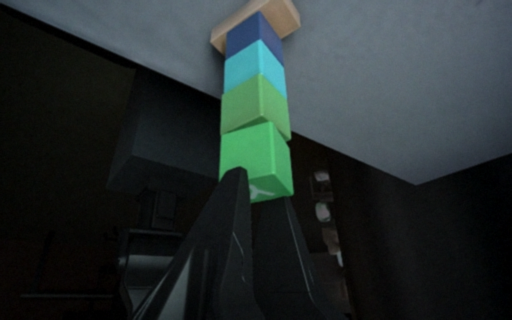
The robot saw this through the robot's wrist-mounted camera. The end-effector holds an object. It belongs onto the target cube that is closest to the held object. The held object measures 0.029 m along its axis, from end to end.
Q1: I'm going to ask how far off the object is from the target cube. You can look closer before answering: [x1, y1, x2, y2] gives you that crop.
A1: [210, 100, 330, 220]
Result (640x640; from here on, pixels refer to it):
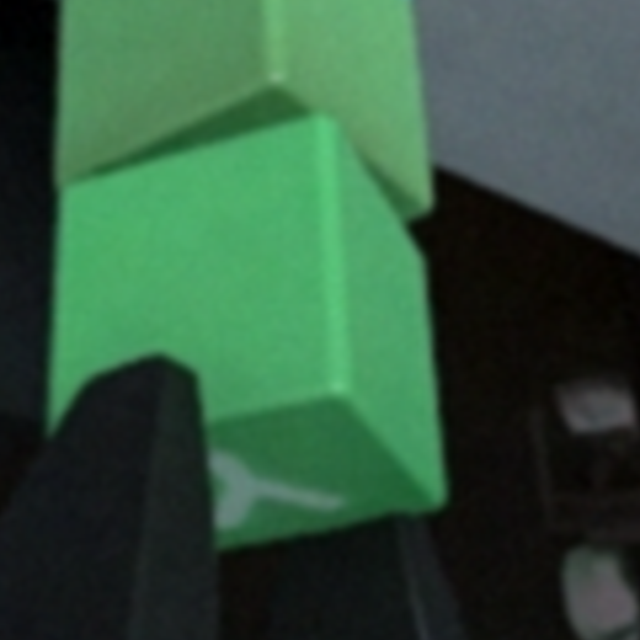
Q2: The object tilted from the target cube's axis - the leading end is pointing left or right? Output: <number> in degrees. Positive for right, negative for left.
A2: 0
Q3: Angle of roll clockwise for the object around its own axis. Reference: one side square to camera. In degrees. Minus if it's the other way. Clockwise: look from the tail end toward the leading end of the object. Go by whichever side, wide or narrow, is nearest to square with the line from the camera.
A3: -23
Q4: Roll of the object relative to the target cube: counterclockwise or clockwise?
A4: clockwise
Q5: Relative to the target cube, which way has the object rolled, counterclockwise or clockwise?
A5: clockwise
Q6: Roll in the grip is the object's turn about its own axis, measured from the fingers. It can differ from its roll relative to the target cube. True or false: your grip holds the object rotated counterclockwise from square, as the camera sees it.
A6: False
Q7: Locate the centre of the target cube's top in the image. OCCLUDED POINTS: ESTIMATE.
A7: (246, 202)
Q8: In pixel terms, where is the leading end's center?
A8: (247, 221)
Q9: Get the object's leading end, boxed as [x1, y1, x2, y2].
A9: [51, 103, 426, 316]
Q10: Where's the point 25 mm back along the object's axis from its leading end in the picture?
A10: (253, 443)
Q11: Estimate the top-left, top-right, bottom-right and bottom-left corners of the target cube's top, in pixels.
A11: (44, 191), (278, 76), (441, 213), (221, 302)
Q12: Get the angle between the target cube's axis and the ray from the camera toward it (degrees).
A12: 56°
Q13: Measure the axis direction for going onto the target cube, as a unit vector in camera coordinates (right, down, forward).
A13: [-0.03, -0.87, 0.48]
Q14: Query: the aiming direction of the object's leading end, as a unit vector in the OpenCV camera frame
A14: [-0.02, -0.87, 0.49]
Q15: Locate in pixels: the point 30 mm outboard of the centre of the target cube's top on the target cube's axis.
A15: (256, 471)
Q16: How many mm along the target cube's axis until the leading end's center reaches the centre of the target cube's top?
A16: 2.1 mm
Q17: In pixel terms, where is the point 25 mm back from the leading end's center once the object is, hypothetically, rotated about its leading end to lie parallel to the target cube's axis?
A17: (255, 444)
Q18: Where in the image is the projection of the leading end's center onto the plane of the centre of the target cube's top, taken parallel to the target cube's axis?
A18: (246, 204)
